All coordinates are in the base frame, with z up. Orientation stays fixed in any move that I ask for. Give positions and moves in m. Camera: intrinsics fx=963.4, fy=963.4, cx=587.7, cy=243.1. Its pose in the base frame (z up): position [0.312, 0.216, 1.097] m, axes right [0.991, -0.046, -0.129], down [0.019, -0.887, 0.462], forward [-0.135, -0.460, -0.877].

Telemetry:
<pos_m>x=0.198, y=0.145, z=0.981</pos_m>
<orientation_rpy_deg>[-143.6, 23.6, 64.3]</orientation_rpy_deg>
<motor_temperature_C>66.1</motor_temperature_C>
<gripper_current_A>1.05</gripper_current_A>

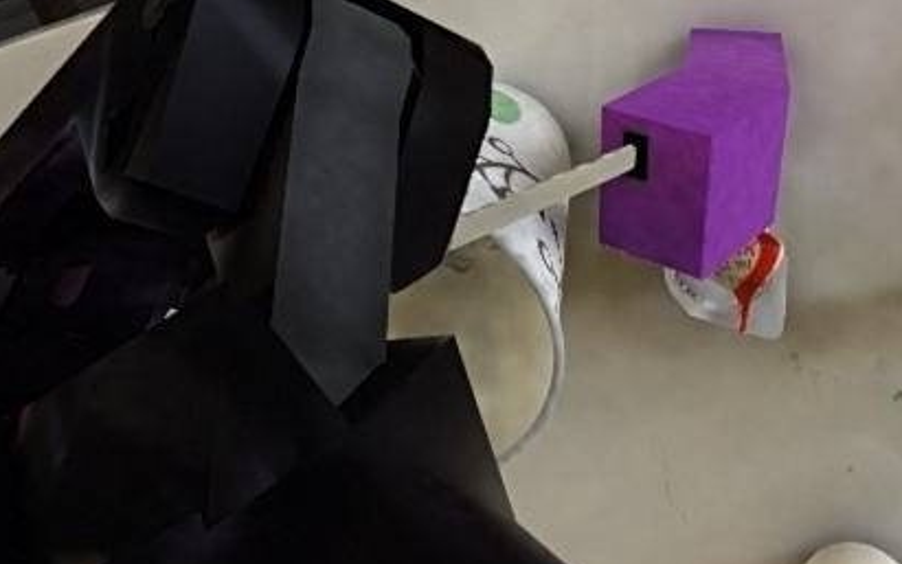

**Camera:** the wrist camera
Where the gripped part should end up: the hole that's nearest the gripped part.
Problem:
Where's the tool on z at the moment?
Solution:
0.981
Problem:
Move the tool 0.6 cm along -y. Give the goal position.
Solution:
x=0.198, y=0.139, z=0.981
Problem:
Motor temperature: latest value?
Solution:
66.1 C
